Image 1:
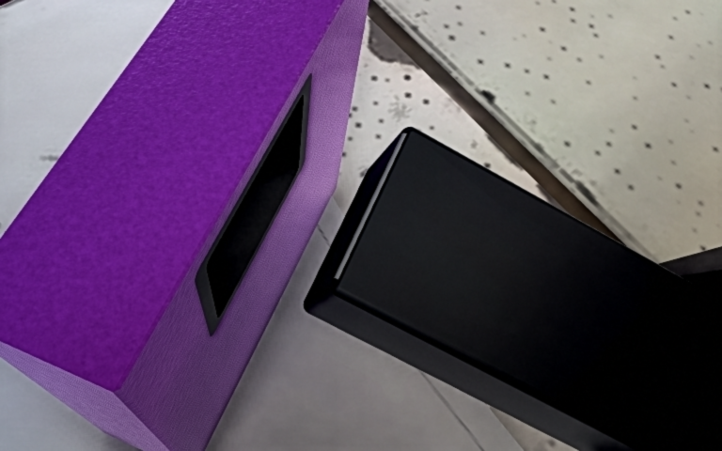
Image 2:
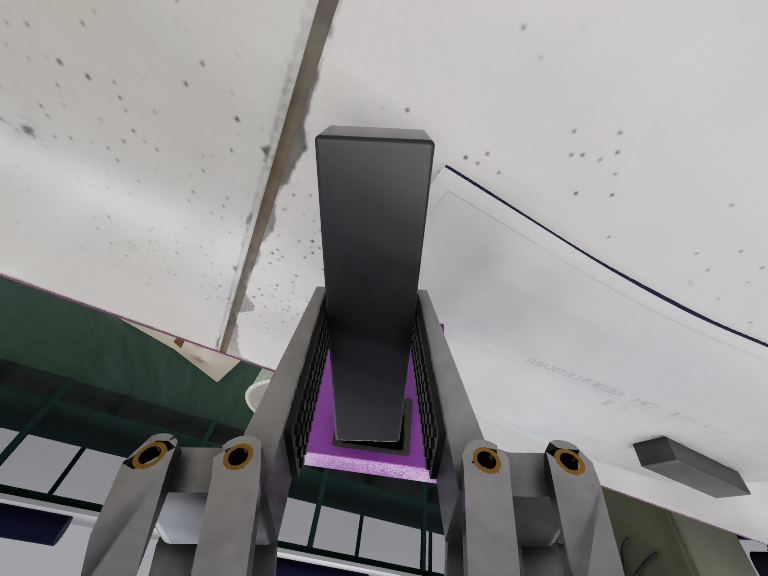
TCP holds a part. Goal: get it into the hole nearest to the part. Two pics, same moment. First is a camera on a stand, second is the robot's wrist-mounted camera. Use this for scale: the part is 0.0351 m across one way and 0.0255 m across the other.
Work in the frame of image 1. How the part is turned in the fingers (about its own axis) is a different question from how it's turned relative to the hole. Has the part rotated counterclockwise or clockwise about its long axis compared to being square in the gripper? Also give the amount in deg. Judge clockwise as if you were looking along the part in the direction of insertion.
Clockwise, 1°
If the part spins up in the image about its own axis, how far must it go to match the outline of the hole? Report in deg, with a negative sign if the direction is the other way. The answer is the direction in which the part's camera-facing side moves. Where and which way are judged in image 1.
6
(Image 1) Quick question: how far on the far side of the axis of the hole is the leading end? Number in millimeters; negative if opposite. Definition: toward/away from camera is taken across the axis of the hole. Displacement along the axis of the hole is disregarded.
-5.7
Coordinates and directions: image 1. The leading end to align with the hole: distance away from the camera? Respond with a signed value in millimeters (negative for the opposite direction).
5.7
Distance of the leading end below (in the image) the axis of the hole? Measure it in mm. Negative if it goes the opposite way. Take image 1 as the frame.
-5.2
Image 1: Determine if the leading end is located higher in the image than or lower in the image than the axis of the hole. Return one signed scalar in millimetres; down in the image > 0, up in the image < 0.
-5.2
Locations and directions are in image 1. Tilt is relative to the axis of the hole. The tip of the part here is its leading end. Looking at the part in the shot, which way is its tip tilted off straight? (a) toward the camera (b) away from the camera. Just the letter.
a
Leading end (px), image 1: (350, 219)
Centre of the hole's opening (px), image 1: (259, 209)
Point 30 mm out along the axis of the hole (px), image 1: (397, 268)
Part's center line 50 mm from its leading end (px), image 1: (569, 336)
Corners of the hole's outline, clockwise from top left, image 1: (304, 91), (298, 169), (218, 320), (205, 265)
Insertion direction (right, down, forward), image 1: [-0.92, -0.39, 0.07]
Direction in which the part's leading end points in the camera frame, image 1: [-0.87, -0.47, -0.13]
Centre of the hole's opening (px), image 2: (374, 421)
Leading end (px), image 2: (368, 420)
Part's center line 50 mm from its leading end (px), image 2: (370, 359)
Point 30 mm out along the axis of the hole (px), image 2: (374, 400)
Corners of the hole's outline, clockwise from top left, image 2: (347, 394), (407, 402), (403, 450), (338, 441)
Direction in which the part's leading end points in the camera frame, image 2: [-0.04, 0.84, 0.55]
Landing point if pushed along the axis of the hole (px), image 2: (368, 432)
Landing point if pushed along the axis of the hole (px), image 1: (264, 182)
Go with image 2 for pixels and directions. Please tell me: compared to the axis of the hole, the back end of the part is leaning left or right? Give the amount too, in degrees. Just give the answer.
Right, 1°
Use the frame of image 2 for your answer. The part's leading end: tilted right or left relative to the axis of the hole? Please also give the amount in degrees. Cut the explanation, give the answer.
Left, 1°
